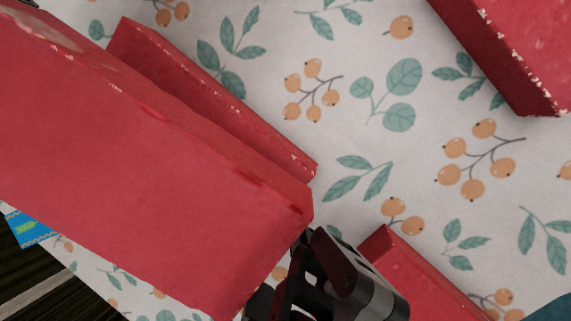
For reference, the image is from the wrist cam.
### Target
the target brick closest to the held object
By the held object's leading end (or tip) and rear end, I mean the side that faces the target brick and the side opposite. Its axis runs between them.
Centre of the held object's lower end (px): (155, 162)
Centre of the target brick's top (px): (185, 140)
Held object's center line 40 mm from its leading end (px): (121, 179)
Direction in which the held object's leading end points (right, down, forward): [0.06, -0.27, 0.96]
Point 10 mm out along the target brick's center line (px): (179, 141)
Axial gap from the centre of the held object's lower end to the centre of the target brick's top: 43.9 mm
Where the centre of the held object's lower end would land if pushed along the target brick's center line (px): (186, 154)
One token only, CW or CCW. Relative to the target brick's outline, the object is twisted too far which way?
CCW
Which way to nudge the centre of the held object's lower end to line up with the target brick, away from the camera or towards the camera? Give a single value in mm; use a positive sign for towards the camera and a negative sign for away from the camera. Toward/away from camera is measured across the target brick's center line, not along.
+3.7
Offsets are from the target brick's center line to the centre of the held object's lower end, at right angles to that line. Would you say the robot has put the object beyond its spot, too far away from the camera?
Yes
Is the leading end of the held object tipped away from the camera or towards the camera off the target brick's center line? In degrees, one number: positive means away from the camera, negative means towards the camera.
+7
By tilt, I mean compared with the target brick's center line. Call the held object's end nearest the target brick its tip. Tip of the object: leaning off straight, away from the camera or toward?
Away
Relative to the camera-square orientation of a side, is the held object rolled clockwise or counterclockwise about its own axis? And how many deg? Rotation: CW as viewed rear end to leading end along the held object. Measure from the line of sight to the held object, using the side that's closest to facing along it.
Counterclockwise, 30 deg
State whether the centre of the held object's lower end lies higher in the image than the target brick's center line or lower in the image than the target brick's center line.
Lower
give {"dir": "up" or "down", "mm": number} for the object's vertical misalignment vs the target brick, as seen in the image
{"dir": "down", "mm": 14.0}
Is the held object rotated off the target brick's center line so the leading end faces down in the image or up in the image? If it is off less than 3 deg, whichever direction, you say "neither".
Up
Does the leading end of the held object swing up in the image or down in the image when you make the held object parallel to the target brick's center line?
Down
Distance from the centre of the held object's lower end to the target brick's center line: 14.5 mm
